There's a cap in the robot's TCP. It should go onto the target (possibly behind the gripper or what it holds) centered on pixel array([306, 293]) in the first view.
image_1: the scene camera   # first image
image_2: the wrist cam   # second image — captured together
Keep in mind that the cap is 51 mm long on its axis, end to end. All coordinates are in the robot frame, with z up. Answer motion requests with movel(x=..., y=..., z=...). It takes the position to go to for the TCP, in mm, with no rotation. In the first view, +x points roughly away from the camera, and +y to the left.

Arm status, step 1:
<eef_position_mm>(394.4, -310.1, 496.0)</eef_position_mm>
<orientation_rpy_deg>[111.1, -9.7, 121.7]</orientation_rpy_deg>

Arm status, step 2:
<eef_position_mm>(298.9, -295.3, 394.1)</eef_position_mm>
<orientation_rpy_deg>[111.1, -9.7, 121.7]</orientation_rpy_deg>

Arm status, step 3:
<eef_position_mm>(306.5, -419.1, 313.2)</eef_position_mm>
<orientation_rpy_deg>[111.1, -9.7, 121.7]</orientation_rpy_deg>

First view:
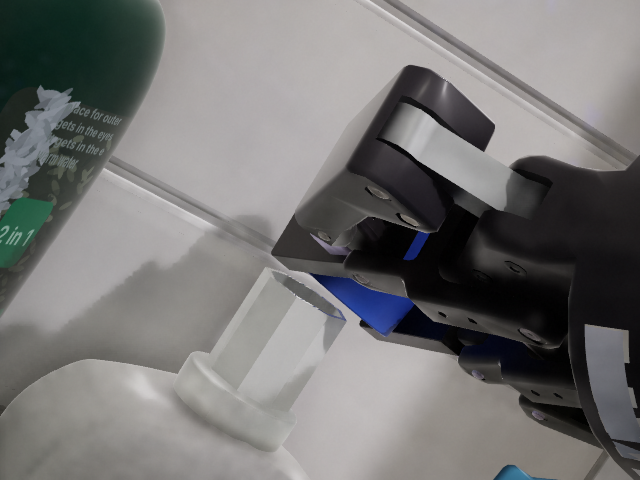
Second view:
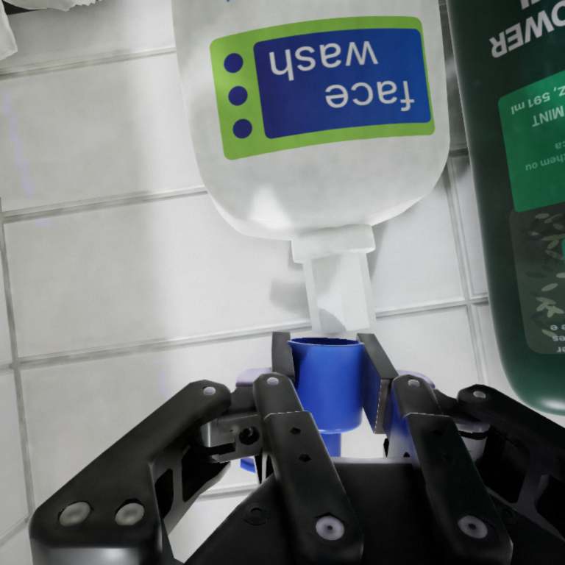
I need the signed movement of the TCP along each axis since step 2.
(7.6, -123.8, -80.9)
